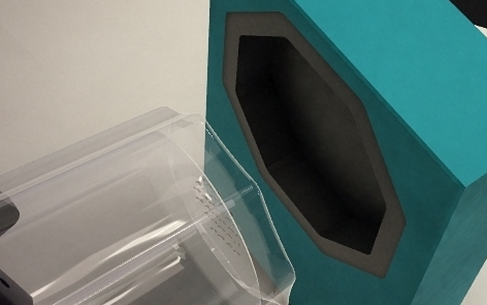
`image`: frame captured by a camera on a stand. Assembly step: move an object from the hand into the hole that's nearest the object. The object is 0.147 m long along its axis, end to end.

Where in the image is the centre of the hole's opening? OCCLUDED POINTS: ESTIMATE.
[304, 144]

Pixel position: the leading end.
[226, 209]

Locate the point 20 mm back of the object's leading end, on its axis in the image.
[164, 246]

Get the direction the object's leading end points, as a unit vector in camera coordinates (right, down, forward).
[0.76, -0.42, 0.50]

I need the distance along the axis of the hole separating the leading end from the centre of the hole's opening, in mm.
28 mm

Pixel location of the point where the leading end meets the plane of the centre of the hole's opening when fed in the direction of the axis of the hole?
[306, 162]

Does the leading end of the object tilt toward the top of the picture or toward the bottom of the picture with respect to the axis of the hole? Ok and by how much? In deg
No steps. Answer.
0°

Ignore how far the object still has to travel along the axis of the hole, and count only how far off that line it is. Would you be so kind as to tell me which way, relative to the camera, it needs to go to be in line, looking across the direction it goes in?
Toward the camera

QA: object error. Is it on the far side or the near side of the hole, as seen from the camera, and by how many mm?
Far side, 5 mm

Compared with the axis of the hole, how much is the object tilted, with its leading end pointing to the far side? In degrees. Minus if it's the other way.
0
